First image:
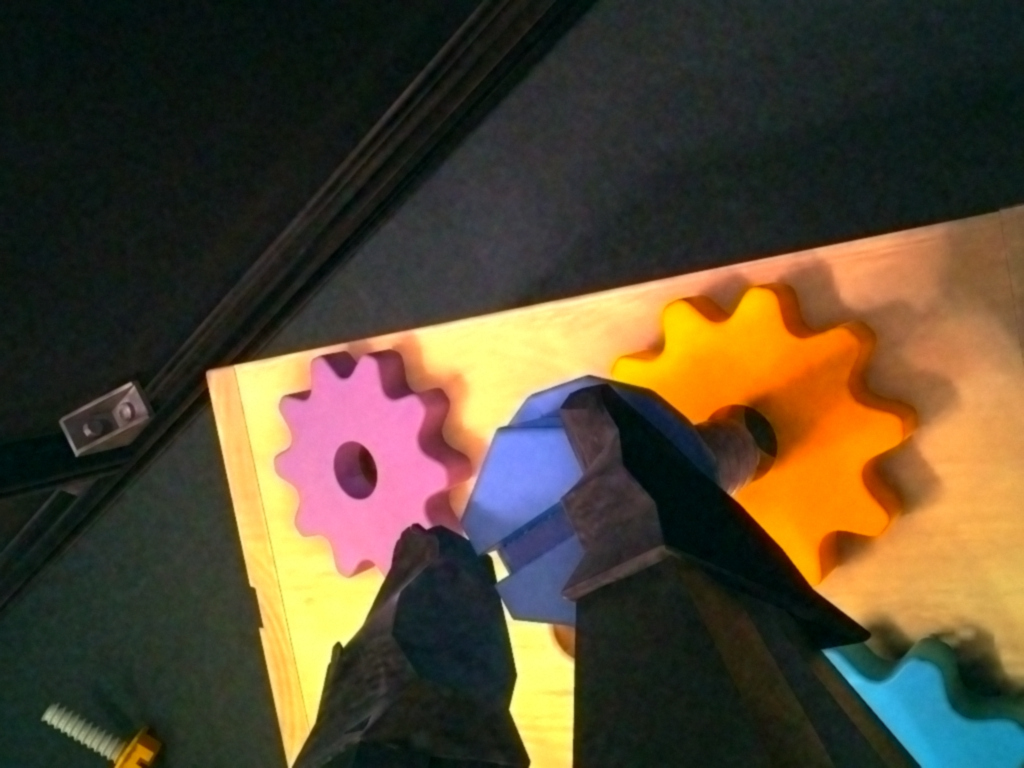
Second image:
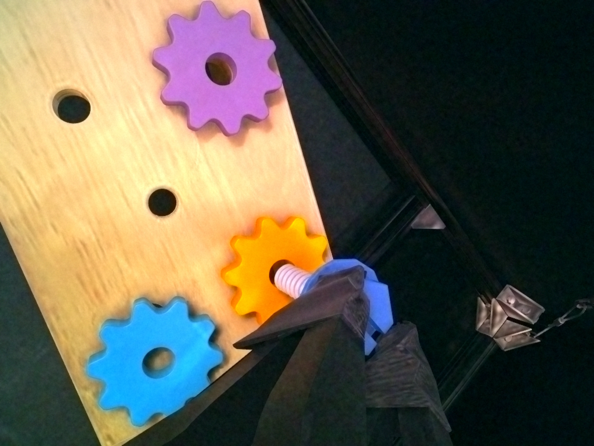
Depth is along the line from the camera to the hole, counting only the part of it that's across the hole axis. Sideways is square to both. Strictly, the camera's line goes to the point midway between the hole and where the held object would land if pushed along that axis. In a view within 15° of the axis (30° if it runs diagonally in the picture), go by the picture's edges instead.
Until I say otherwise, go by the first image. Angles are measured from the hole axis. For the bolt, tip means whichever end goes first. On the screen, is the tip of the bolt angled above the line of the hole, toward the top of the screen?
No
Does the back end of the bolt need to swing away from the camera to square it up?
Yes
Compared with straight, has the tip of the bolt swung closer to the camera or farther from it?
farther
